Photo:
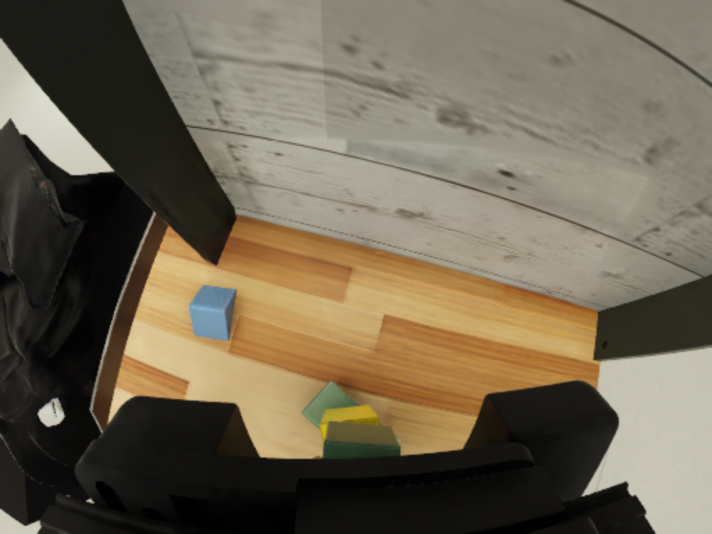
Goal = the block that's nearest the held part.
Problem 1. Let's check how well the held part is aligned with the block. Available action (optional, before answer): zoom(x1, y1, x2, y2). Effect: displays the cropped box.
zoom(280, 384, 430, 534)
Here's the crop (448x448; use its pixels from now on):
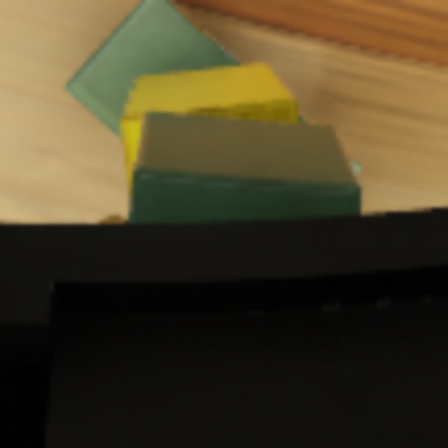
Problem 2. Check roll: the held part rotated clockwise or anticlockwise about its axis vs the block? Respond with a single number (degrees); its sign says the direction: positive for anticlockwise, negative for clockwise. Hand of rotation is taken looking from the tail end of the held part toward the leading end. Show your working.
Across its leading end, its midline runs from (135,195) to (326,211)
Matched to the block, that would run from (135,213) to (327,193)
So it's rolled about 12° clockwise
Answer: -12
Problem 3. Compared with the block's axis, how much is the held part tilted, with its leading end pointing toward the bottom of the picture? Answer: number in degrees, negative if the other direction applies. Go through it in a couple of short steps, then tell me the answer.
Leading end at (231,204)
10 mm back along its center line: (233,228)
If it were straight, that would be at (234,219)
The difference has a component of 8.7 px toward the bottom of the picture
At about 6.49 px/mm, that's 8.7 / 6.49 = 1.3 mm
Its tail end leans asin(1.3 / 10) = 7° that way, so its leading end points toward the top of the picture
Answer: -7
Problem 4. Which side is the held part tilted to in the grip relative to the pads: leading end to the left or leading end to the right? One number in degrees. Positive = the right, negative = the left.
0
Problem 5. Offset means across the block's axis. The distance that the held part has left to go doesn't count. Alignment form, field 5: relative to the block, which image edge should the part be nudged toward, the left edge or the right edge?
Left edge
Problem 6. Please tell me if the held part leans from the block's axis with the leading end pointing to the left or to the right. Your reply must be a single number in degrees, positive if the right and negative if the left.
1
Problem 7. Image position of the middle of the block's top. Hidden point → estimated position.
(218,193)
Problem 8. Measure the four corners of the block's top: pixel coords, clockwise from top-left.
(119,117), (297,98), (316,264), (139,283)
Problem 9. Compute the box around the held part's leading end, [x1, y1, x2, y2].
[126, 107, 338, 293]
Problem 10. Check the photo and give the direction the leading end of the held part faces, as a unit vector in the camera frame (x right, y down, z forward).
[-0.03, 0.14, 0.99]
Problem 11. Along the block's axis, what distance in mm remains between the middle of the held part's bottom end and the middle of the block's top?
Can't tell exactly when looking along the axis: about 0 to 13 mm. A side view would settle it.
